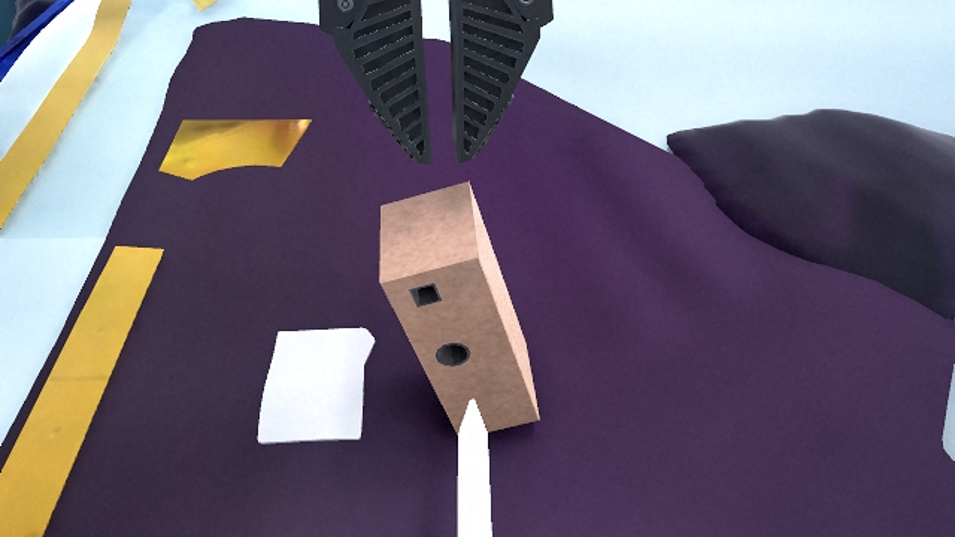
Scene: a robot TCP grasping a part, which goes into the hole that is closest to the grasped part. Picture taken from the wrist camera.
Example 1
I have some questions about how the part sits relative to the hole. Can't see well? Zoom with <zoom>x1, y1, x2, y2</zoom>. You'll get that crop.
<zoom>380, 317, 600, 537</zoom>
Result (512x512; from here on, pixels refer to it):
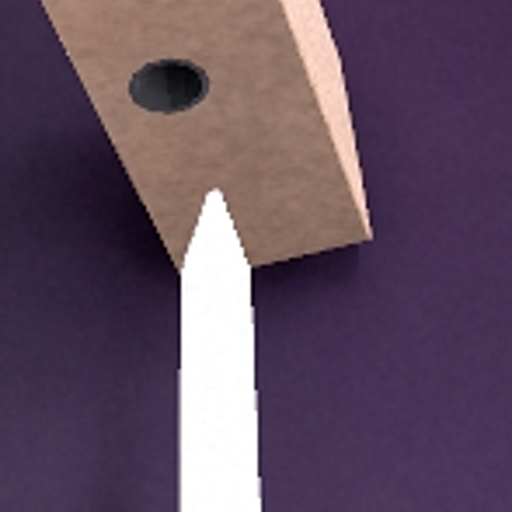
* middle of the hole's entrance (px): (169, 86)
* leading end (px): (214, 193)
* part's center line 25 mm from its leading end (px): (216, 327)
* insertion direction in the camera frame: [-0.09, -0.67, 0.74]
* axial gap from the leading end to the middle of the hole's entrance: 25.0 mm
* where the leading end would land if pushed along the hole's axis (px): (199, 54)
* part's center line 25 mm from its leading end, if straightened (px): (230, 355)
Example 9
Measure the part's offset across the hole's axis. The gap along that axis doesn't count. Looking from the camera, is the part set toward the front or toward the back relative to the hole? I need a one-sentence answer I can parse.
It is set toward the front.
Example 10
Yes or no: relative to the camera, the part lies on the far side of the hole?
No
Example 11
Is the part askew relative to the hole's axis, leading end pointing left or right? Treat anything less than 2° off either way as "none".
right
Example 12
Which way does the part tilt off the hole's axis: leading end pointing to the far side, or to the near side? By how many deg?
12° to the far side
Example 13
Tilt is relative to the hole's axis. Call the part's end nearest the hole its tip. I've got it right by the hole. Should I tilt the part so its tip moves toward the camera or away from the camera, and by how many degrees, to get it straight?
Tip toward the camera, 12°
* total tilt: 13°
